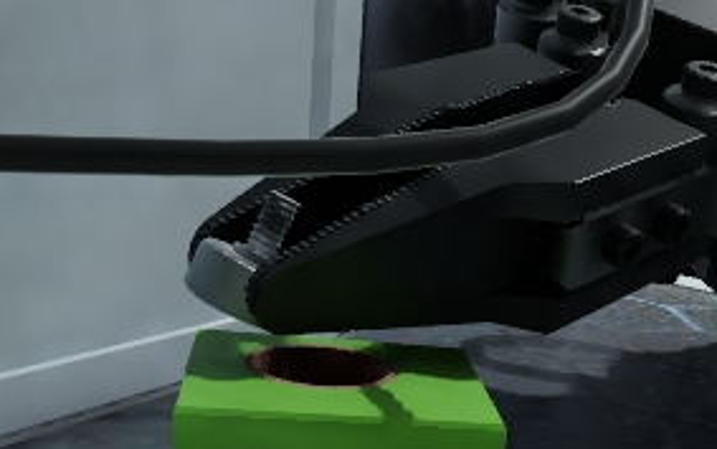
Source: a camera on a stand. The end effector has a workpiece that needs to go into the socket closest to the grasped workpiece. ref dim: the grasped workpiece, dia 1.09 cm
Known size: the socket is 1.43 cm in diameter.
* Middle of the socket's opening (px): (321, 365)
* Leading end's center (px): (232, 308)
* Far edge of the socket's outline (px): (319, 346)
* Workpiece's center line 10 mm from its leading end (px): (273, 221)
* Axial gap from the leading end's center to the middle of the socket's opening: 5 mm
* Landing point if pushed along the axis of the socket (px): (231, 356)

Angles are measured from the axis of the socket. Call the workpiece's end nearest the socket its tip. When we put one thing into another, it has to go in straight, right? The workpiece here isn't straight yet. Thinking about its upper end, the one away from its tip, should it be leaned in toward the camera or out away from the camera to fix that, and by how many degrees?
In toward the camera, 4 degrees.

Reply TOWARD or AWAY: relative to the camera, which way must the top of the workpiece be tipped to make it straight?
TOWARD

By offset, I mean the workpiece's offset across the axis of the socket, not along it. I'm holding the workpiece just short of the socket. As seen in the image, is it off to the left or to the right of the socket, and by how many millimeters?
To the left, 9 mm

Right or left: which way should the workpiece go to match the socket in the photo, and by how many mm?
Right, 9 mm

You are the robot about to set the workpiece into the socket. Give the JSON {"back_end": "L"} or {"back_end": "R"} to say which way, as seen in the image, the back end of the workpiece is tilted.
{"back_end": "R"}

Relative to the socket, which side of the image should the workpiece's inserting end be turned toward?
Right
